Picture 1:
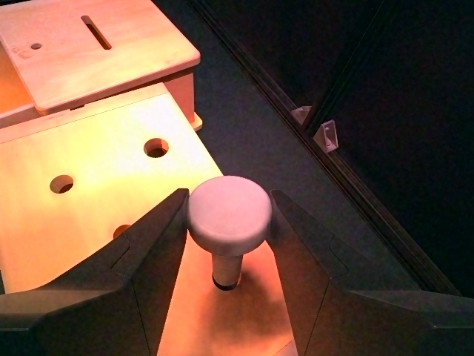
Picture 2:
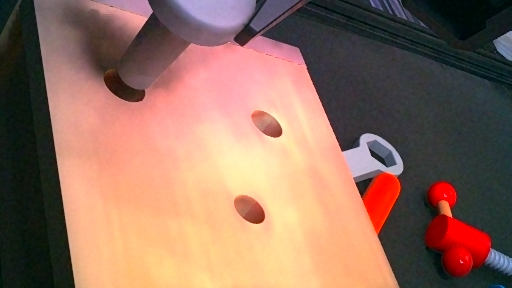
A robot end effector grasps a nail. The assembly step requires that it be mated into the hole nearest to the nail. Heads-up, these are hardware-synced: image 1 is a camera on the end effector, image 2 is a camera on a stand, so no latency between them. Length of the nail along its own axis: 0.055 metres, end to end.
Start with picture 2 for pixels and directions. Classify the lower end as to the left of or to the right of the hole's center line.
right

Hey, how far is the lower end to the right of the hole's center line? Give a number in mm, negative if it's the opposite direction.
0.8

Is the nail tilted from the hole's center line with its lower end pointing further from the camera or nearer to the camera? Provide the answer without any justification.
further
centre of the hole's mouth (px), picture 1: [226, 275]
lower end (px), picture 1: [226, 273]
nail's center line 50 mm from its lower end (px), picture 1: [229, 211]
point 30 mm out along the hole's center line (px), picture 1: [233, 264]
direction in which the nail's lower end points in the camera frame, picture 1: [-0.05, 0.73, 0.69]
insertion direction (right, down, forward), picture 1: [-0.13, 0.49, 0.86]
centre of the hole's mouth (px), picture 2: [124, 85]
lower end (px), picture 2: [136, 71]
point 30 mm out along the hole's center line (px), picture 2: [165, 21]
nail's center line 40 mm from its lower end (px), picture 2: [187, 8]
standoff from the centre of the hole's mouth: 7.2 mm
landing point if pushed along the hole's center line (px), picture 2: [126, 86]
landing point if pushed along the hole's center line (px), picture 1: [225, 275]

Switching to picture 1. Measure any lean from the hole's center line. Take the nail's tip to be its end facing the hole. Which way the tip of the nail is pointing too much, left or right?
It points too much to the right.

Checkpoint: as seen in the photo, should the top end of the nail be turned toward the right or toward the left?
right
